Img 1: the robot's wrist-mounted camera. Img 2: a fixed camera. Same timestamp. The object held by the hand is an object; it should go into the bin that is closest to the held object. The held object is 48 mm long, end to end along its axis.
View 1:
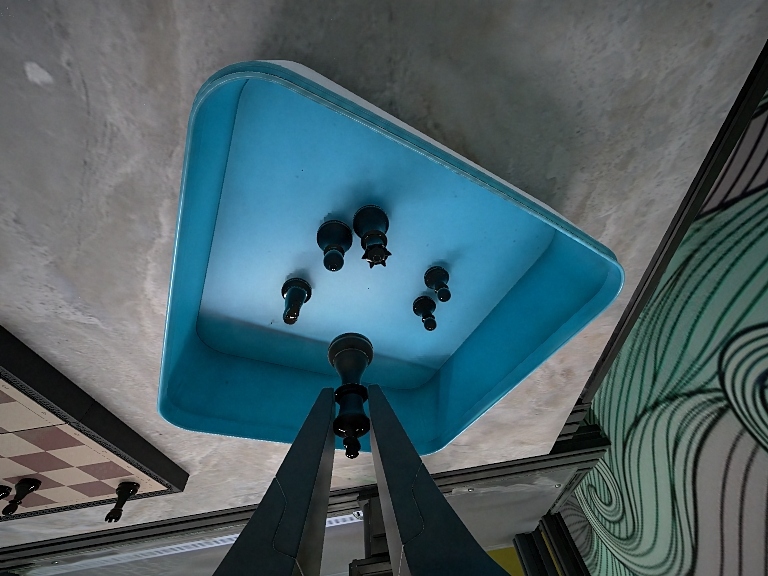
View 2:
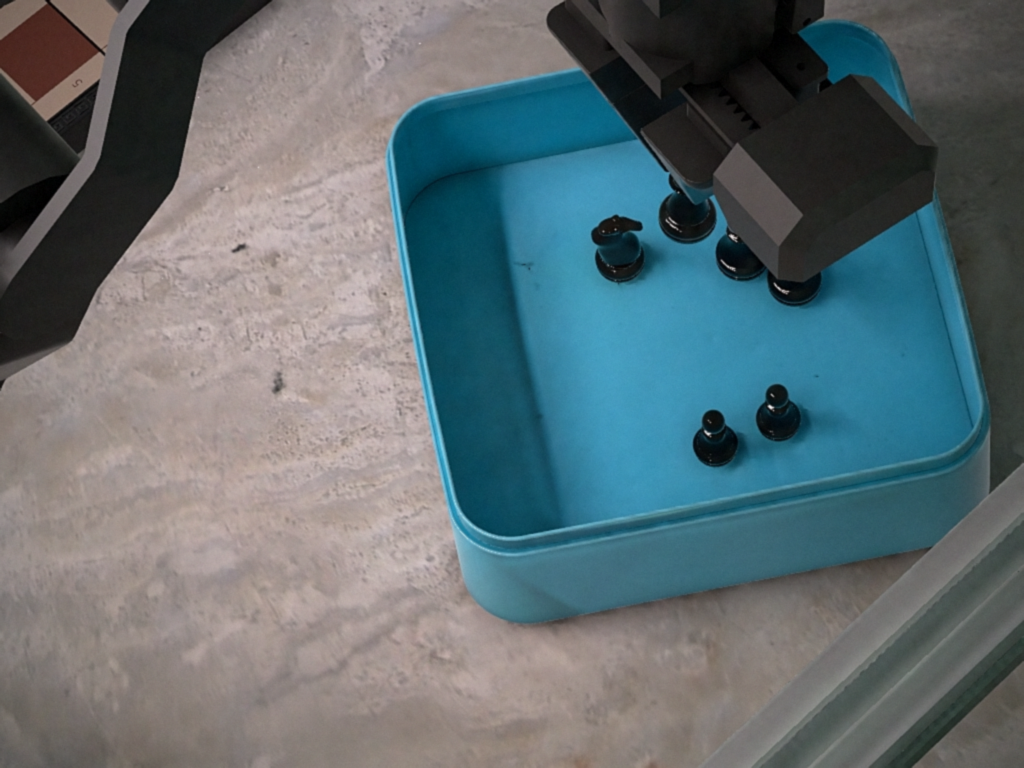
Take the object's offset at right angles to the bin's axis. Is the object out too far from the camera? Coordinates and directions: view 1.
No
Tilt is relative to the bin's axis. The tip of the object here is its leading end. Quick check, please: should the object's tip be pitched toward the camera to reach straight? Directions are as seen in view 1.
Yes
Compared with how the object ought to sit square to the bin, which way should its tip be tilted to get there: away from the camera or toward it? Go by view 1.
Toward it
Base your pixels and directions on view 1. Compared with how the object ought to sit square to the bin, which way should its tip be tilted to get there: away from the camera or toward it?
Toward it
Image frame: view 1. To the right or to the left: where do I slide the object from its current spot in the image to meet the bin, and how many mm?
To the right, 11.6 mm
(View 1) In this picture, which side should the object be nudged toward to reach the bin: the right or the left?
It should be nudged toward the right.
